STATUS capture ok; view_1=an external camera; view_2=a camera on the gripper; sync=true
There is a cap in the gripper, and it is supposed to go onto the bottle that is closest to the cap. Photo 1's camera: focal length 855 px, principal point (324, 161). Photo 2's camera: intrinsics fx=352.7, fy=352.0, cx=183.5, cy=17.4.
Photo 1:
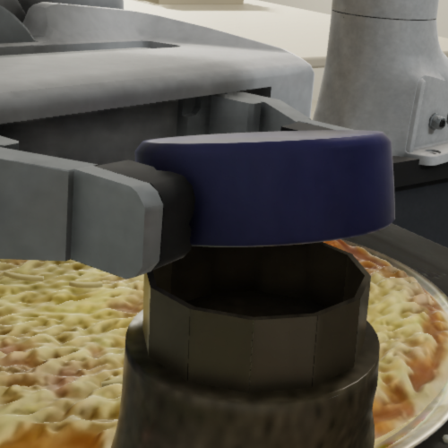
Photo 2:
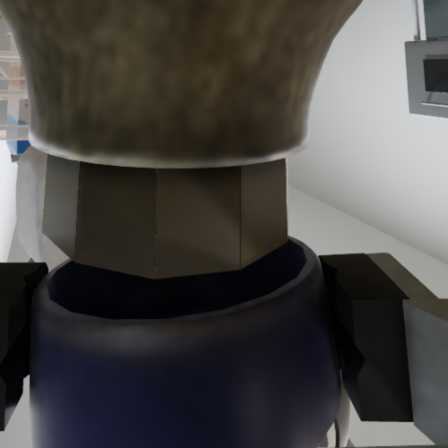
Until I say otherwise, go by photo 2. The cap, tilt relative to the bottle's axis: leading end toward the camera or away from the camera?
away
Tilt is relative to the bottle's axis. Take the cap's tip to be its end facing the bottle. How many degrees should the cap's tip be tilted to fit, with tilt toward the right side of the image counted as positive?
6.2°
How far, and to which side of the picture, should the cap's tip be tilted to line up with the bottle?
6.2° to the right
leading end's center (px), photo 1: (267, 225)
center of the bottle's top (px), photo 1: (258, 269)
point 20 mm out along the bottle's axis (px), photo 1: (264, 184)
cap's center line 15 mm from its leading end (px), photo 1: (265, 158)
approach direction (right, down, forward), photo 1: [-0.08, 0.96, 0.27]
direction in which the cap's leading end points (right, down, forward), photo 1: [0.03, 1.00, 0.07]
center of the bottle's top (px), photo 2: (169, 209)
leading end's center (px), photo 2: (178, 259)
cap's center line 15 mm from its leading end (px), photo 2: (185, 347)
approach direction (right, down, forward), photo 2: [0.02, -0.99, 0.14]
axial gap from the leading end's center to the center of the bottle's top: 10.0 mm
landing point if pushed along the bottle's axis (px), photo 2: (179, 208)
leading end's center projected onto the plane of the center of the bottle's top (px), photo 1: (265, 266)
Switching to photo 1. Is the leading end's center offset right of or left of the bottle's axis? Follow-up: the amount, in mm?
right, 1.4 mm
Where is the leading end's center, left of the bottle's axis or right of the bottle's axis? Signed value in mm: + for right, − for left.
+1.4
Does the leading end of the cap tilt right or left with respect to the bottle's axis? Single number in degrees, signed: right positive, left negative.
+5.8
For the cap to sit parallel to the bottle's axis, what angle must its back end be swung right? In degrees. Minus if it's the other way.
+5.8
